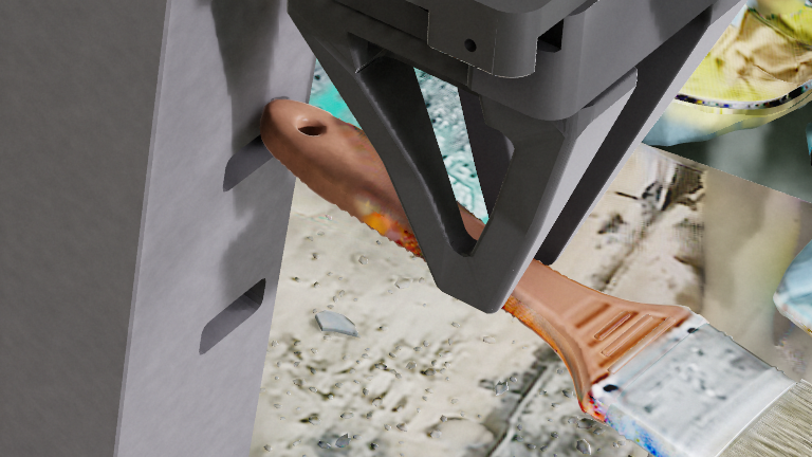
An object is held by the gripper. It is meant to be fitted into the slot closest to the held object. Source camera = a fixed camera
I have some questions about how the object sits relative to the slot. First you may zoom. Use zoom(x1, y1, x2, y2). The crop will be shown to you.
zoom(190, 20, 450, 280)
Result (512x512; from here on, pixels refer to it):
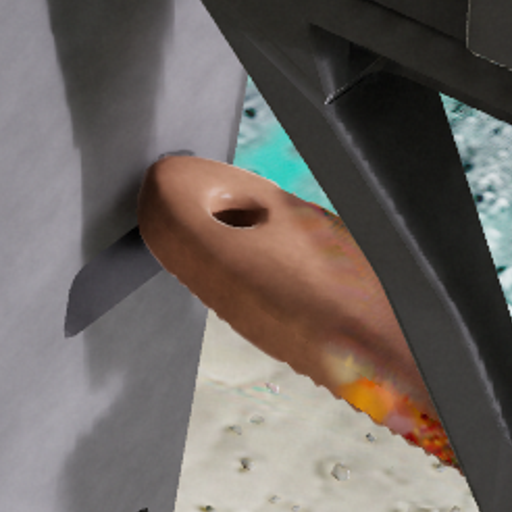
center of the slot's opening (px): (133, 259)
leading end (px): (149, 180)
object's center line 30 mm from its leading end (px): (366, 323)
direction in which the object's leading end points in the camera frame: [-0.79, -0.52, 0.33]
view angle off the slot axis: 66°
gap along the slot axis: 0.2 mm
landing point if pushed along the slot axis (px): (147, 179)
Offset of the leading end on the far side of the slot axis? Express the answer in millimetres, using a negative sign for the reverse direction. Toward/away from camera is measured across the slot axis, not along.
-8.6
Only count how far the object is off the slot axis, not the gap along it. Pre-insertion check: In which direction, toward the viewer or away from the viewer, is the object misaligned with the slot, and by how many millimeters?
Toward the viewer, 8.6 mm
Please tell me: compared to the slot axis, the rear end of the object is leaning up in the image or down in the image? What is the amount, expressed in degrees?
down, 1°
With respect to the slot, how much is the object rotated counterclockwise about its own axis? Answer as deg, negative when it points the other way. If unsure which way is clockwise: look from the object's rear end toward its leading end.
-8
